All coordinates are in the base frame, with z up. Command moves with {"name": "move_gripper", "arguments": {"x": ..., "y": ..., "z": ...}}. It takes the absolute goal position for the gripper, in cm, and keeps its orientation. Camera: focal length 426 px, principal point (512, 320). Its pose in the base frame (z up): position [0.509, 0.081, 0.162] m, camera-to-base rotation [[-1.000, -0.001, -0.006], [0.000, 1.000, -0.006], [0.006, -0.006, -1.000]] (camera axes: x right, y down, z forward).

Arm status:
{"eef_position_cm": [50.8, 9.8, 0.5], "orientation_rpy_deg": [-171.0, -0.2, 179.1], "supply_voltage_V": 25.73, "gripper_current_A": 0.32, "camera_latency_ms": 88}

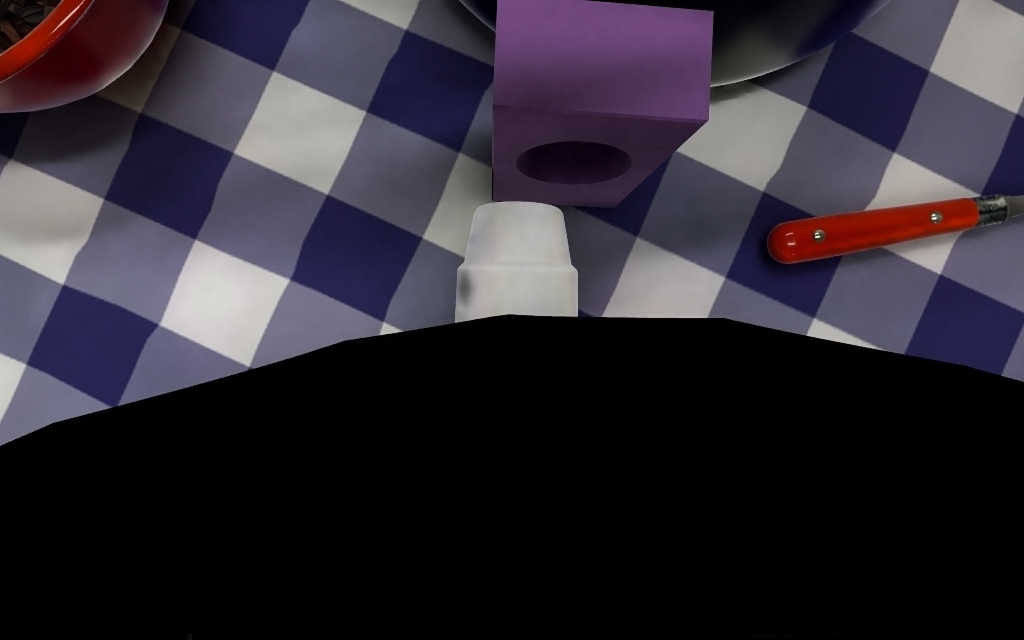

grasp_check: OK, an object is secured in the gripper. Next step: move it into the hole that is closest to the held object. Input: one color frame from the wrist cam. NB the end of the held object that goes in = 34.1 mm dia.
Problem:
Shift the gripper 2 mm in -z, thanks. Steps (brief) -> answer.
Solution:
Now at [50.8, 9.8, 0.5]
Move by [0.0, 0.0, -0.2]
x: 50.8 + 0.0 = 50.8
y: 9.8 + 0.0 = 9.8
z: 0.5 - 0.2 = 0.3
Answer: {"name": "move_gripper", "arguments": {"x": 50.8, "y": 9.8, "z": 0.3}}
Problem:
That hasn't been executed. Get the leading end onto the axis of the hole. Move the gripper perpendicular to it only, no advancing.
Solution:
{"name": "move_gripper", "arguments": {"x": 49.1, "y": 9.9, "z": 0.4}}
